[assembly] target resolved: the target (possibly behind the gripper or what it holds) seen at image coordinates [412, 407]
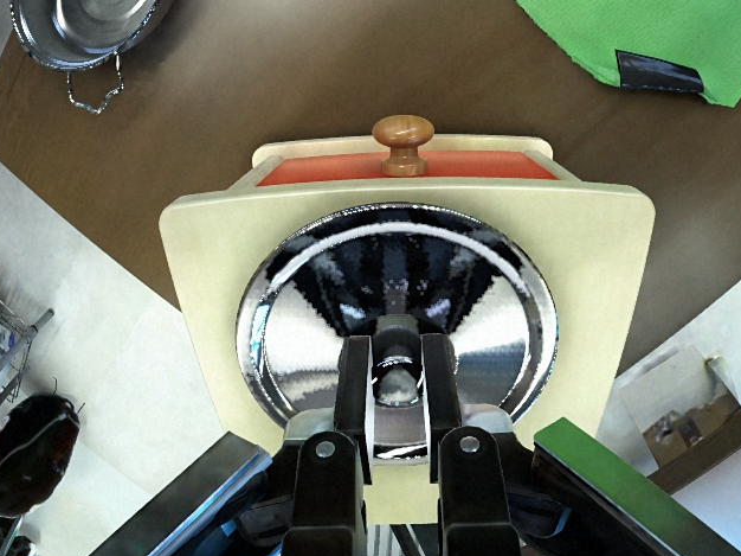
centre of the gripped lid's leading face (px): (388, 350)
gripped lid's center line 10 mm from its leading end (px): (388, 372)
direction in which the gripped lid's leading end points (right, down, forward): [-0.04, -0.59, 0.81]
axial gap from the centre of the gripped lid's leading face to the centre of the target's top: 4.4 mm

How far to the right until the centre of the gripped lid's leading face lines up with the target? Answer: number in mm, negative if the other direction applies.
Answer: 7.7

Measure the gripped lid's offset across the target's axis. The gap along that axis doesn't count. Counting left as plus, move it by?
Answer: -7.7 mm

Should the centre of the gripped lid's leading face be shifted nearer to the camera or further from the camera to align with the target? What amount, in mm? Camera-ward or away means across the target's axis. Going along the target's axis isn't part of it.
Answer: 27.6 mm further

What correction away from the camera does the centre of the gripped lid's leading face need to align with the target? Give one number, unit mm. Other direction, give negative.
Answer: 27.6

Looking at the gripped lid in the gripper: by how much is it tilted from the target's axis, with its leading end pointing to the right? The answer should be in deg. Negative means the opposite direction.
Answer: -1

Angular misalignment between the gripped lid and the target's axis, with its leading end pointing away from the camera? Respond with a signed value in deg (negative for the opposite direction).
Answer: -1
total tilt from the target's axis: 2 degrees
